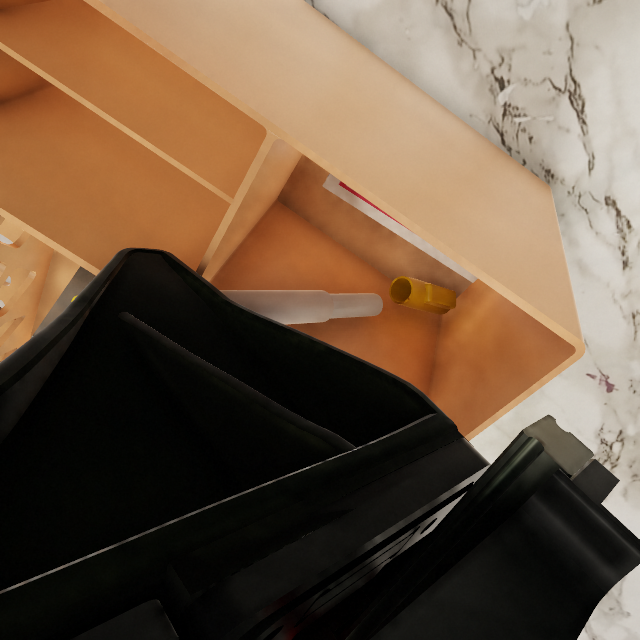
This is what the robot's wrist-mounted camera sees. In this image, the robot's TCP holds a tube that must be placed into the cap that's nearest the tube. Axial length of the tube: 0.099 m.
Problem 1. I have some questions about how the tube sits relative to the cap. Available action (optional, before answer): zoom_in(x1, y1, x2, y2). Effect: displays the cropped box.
zoom_in(290, 230, 430, 370)
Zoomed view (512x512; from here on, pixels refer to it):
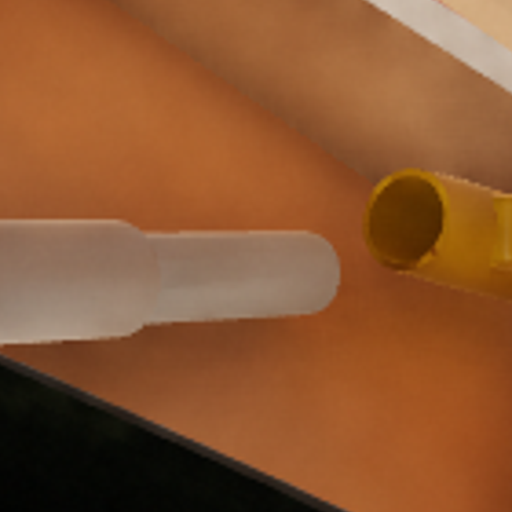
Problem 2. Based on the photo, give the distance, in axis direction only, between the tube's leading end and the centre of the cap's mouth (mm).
8.4 mm
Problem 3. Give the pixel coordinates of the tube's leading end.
(306, 273)
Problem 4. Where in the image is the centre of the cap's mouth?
(406, 219)
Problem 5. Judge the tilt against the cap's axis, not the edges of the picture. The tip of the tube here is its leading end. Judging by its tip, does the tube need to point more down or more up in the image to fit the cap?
down
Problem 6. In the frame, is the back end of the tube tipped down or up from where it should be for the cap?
down
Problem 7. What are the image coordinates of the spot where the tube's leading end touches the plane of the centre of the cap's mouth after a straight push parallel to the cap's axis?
(358, 284)
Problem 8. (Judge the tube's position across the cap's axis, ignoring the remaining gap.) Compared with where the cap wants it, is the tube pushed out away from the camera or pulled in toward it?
Pushed out
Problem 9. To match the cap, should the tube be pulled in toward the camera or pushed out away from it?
Pulled in
